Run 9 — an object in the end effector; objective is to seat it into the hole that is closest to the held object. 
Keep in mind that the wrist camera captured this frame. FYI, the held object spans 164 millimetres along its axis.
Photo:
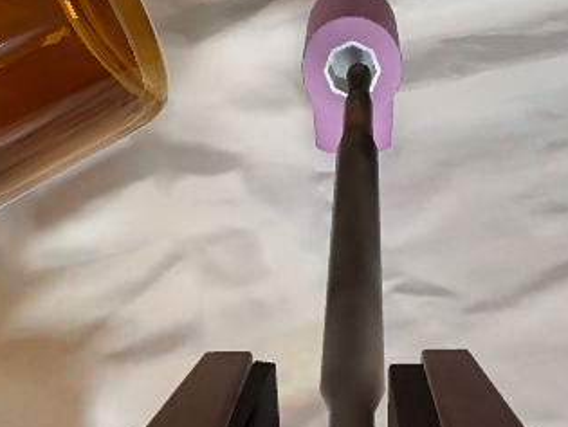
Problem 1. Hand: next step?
It's lined up and straight, so slide it straight in.
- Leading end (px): [358, 74]
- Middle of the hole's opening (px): [352, 70]
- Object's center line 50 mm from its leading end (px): [357, 155]
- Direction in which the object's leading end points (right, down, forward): [0.01, -0.67, 0.74]
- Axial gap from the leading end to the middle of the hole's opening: 2.6 mm
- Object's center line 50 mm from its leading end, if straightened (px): [361, 159]
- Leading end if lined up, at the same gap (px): [352, 74]
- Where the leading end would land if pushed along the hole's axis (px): [358, 70]
